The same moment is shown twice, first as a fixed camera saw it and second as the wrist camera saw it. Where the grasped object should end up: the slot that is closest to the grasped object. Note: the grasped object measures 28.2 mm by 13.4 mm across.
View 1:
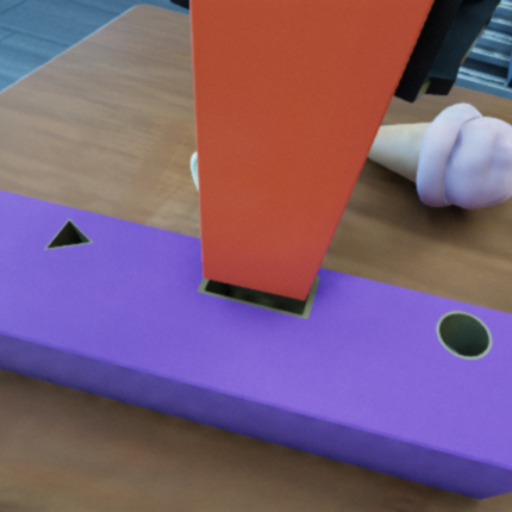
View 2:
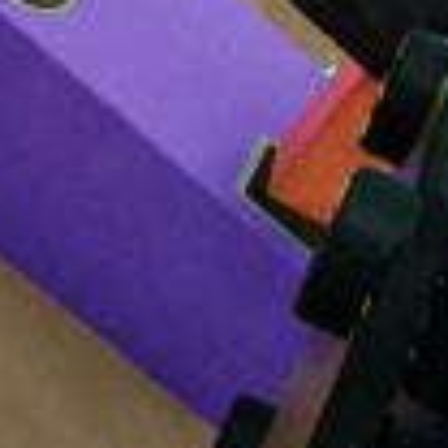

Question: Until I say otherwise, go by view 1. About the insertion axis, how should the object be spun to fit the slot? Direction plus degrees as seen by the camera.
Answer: CW 7.5°

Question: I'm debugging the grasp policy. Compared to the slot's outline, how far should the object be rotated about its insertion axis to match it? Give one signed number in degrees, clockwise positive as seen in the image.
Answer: 7.5°

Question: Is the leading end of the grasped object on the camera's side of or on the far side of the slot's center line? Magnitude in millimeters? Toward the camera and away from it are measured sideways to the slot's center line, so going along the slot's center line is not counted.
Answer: far side, 0.4 mm

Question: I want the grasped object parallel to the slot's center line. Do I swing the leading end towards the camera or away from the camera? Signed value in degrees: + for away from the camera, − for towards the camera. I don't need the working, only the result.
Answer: -5.2

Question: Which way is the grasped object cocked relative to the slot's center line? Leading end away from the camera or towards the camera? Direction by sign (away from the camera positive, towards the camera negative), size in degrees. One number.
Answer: 5.2

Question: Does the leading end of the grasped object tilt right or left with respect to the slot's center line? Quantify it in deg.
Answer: left, 7.6°

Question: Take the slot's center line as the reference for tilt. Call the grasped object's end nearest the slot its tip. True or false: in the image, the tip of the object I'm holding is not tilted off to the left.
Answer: False
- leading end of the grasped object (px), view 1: [259, 270]
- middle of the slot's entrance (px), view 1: [260, 283]
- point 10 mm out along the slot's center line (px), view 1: [259, 260]
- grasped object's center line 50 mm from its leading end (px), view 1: [293, 86]
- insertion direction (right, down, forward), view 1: [-0.07, 0.49, 0.87]
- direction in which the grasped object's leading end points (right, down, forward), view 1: [-0.21, 0.41, 0.89]
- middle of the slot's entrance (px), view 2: [325, 225]
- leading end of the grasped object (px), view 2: [348, 210]
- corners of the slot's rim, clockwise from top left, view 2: [268, 141], [399, 255], [383, 313], [243, 193]
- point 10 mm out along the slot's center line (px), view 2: [367, 191]
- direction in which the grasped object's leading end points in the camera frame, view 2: [-0.58, 0.71, 0.40]
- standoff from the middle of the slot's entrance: 5.4 mm
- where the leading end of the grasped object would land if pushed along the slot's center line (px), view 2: [325, 228]
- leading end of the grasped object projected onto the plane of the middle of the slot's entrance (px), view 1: [259, 282]
